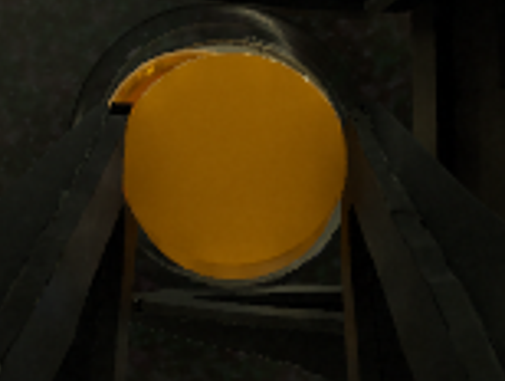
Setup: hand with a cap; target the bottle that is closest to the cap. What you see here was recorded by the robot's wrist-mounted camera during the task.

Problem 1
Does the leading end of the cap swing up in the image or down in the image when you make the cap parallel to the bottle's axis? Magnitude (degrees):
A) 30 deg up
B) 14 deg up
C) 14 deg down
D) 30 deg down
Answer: B

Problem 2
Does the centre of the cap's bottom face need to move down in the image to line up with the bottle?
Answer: no
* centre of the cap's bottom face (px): (234, 177)
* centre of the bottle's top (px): (186, 141)
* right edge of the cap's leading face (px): (338, 176)

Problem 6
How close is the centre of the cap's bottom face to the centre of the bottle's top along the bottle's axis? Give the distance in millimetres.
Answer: Hard to tell when looking along the axis: about 0 to 9 mm. A side view would help.
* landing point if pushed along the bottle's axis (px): (235, 176)
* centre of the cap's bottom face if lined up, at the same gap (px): (183, 140)
